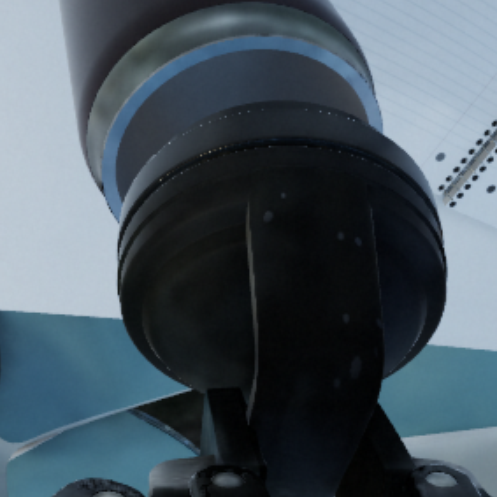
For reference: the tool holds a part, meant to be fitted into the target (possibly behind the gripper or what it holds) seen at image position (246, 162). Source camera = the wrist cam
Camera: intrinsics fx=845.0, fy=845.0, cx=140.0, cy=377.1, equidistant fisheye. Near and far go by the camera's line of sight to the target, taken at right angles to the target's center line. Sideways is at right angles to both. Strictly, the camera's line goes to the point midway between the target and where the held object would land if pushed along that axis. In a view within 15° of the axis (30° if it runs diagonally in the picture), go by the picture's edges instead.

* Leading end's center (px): (277, 213)
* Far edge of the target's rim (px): (279, 247)
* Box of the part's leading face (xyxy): [138, 100, 415, 303]
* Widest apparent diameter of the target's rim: 261 px
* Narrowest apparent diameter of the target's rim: 200 px
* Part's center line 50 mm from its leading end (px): (288, 377)
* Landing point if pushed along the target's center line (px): (256, 161)

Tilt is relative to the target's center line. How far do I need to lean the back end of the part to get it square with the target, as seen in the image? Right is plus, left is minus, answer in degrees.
12°

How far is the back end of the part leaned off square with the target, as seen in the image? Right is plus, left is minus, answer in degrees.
-12°
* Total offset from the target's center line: 3 mm
